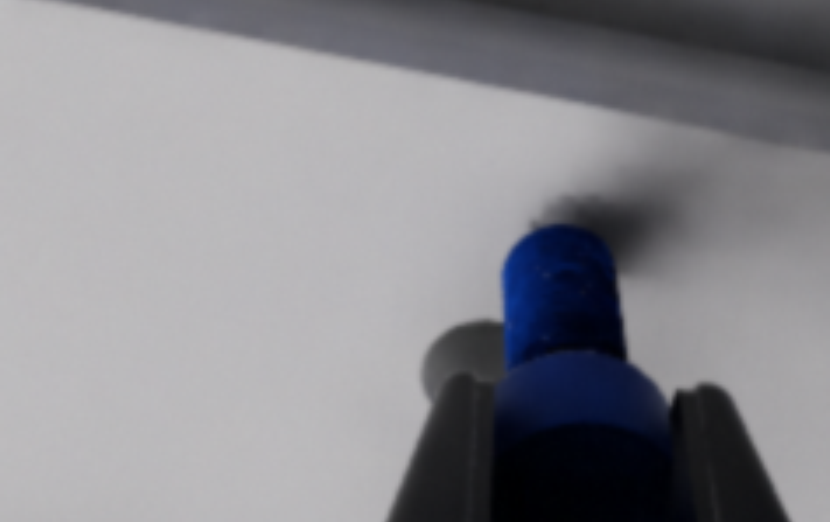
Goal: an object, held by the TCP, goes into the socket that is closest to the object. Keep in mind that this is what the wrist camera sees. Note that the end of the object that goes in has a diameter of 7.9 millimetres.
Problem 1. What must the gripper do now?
Shift the object 5.7 mm to the left and 9.4 mm further from the camera. Then slide it straight in.
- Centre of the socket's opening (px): (484, 375)
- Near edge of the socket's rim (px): (481, 321)
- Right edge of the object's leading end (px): (615, 266)
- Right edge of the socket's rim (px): (547, 371)
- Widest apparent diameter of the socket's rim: 124 px
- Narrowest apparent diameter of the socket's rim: 104 px
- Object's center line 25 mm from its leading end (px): (578, 480)
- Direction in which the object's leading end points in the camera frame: [-0.02, -0.54, 0.84]
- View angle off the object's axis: 30.3 deg
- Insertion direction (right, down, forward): [-0.01, -0.53, 0.85]
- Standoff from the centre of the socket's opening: 1.6 mm
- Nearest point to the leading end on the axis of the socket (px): (485, 387)
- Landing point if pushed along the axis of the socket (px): (557, 258)
